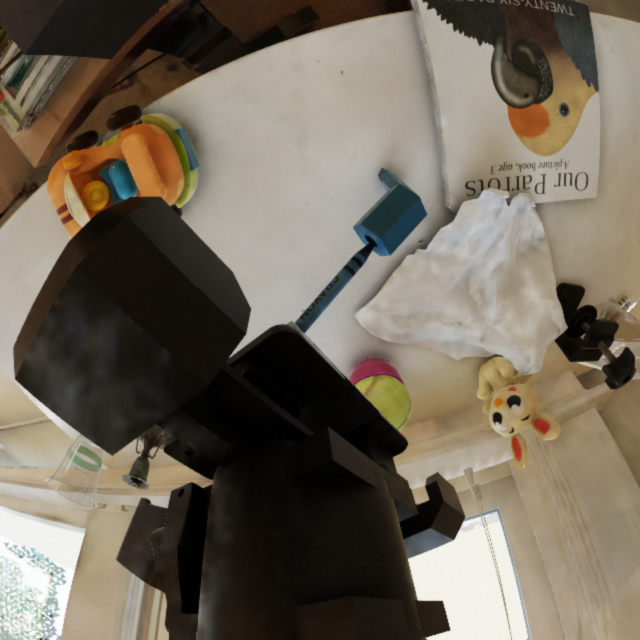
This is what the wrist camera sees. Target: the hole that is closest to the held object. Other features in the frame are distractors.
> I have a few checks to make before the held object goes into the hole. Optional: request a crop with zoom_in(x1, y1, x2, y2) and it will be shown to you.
zoom_in(310, 210, 410, 310)
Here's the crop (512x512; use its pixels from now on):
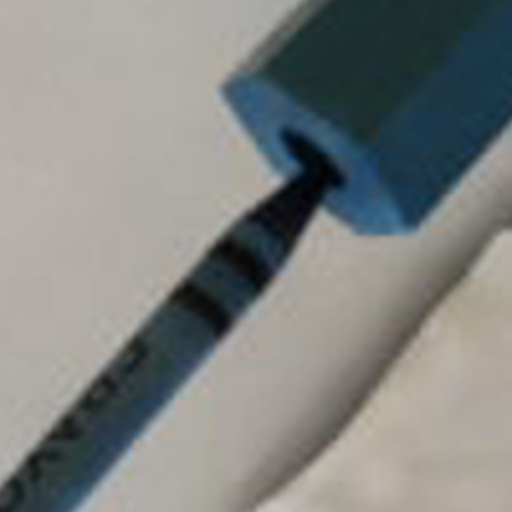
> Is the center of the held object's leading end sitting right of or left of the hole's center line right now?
Right
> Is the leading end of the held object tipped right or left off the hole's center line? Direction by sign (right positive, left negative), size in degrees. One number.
-1
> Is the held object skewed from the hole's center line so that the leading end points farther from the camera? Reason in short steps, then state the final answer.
If it were straight, the held object would be seen about 72° from end-on
It's seen about 61° from end-on
Its rear end leans 72 - 61 = 11° closer to the camera, so its leading end points farther from the camera
Answer: Yes
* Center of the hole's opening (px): (312, 159)
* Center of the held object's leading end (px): (321, 173)
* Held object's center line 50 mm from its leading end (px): (50, 484)
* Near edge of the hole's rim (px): (321, 149)
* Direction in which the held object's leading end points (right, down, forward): [0.63, -0.74, 0.23]
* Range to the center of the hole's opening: 20.0 cm
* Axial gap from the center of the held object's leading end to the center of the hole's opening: 0.4 mm
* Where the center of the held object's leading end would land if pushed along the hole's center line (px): (323, 170)
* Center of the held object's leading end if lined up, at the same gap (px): (309, 161)
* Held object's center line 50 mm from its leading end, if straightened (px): (31, 487)
